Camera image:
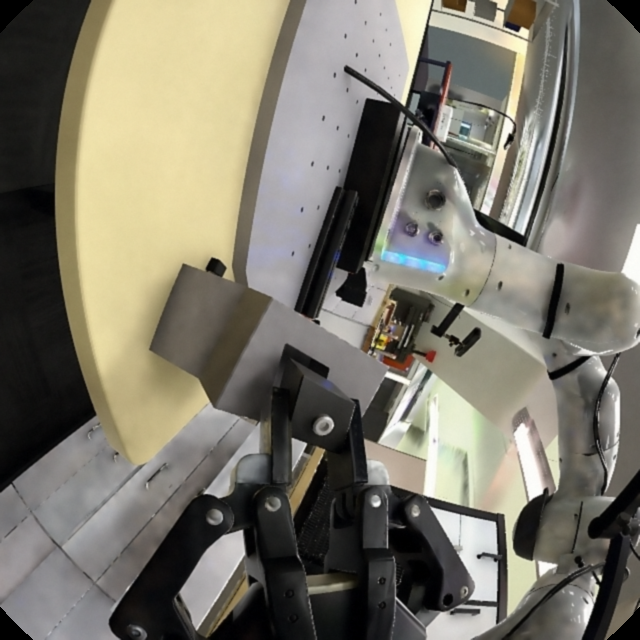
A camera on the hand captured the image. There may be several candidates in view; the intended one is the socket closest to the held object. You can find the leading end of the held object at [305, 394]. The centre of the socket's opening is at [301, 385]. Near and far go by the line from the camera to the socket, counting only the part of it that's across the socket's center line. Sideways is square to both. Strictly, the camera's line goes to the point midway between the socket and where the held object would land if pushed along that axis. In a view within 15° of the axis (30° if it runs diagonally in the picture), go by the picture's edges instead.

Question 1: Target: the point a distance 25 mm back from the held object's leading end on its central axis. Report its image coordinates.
[323, 419]

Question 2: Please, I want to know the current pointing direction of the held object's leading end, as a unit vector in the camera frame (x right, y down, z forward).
[-0.32, -0.14, 0.94]

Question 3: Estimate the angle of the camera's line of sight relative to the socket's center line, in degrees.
41°

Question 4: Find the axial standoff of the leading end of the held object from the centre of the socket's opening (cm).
0.64 cm

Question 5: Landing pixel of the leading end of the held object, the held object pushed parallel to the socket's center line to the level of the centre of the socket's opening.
[298, 388]

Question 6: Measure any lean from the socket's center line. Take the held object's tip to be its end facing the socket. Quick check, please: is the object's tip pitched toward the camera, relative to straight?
No

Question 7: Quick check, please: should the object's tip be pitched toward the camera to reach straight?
Yes
